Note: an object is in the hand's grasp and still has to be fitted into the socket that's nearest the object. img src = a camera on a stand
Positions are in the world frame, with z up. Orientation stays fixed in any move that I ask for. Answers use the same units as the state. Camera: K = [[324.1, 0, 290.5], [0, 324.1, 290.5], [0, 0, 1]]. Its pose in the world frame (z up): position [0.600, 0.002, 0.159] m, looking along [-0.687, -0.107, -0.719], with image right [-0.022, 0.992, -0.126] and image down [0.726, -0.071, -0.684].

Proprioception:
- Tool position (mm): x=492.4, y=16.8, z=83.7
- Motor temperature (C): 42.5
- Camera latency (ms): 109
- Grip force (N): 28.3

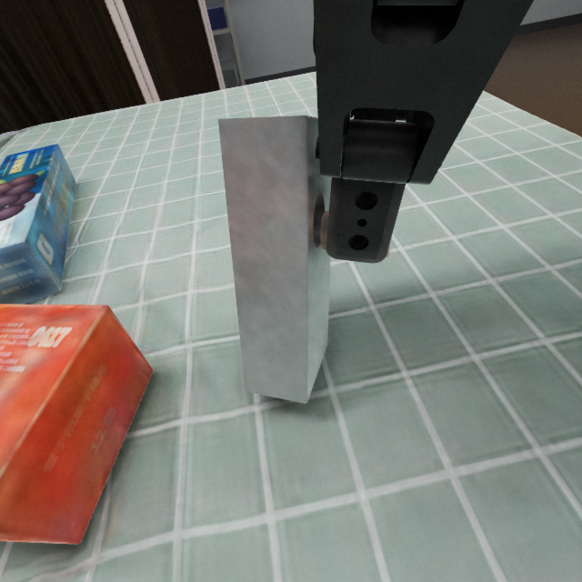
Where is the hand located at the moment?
x=492.4, y=16.8, z=83.7
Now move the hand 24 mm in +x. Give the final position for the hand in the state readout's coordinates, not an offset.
x=516.4, y=16.8, z=83.7
